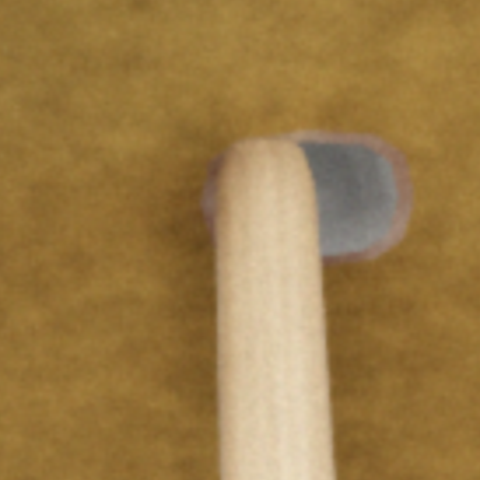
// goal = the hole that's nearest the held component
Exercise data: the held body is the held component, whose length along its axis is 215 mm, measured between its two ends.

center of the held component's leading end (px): [264, 166]
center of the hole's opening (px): [307, 201]
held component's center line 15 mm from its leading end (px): [273, 386]
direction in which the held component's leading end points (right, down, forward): [-0.02, -0.75, 0.66]

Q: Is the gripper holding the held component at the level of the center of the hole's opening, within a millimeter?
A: yes
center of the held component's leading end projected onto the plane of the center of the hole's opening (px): [264, 163]
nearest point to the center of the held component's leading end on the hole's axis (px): [308, 204]
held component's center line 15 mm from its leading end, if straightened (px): [280, 387]

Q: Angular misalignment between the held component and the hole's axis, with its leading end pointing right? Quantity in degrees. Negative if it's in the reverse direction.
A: 1.2

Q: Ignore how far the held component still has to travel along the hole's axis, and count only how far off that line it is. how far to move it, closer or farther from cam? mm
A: farther, 3.1 mm

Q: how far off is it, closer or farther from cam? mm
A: closer, 3.1 mm
